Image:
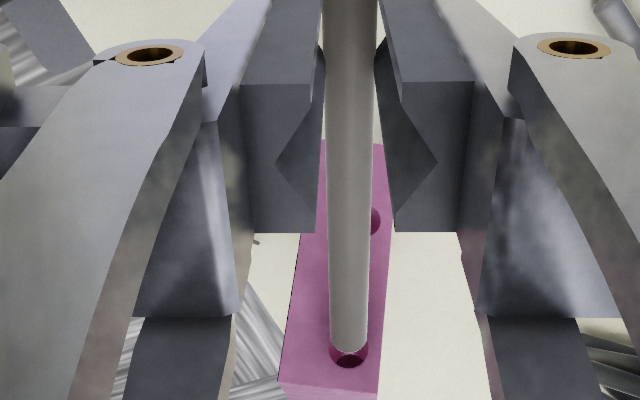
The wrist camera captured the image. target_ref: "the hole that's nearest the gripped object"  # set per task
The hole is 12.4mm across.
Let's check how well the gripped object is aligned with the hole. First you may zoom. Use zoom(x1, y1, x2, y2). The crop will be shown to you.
zoom(270, 240, 410, 380)
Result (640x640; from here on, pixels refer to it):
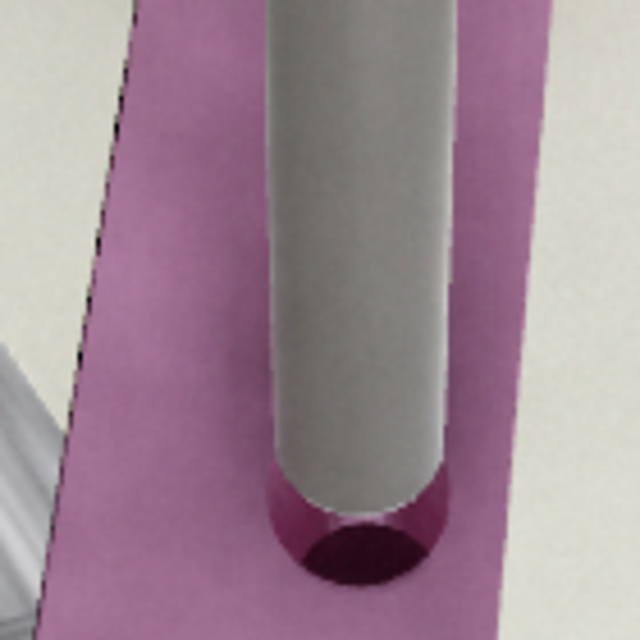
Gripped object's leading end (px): [358, 460]
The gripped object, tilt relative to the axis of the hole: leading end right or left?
Left
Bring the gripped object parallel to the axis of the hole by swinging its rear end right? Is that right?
No
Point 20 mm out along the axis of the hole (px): [351, 419]
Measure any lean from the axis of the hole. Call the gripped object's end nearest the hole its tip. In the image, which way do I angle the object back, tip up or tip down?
Tip up
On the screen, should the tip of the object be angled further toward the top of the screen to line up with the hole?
Yes
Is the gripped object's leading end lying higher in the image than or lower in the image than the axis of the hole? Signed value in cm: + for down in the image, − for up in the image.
-0.1
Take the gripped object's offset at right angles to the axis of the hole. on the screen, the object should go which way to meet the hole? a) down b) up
a
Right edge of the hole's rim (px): [451, 491]
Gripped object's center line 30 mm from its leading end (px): [359, 128]
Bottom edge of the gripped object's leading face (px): [360, 528]
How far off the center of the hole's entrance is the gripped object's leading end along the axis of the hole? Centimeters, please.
Can't tell exactly when looking along the axis: about 0 to 1.5 cm. A look from the side would settle it.
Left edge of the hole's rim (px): [265, 493]
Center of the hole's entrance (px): [358, 492]
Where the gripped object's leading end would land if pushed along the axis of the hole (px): [360, 483]
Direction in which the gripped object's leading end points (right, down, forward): [0.03, 0.80, 0.61]
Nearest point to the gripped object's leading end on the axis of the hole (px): [356, 470]
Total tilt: 26°
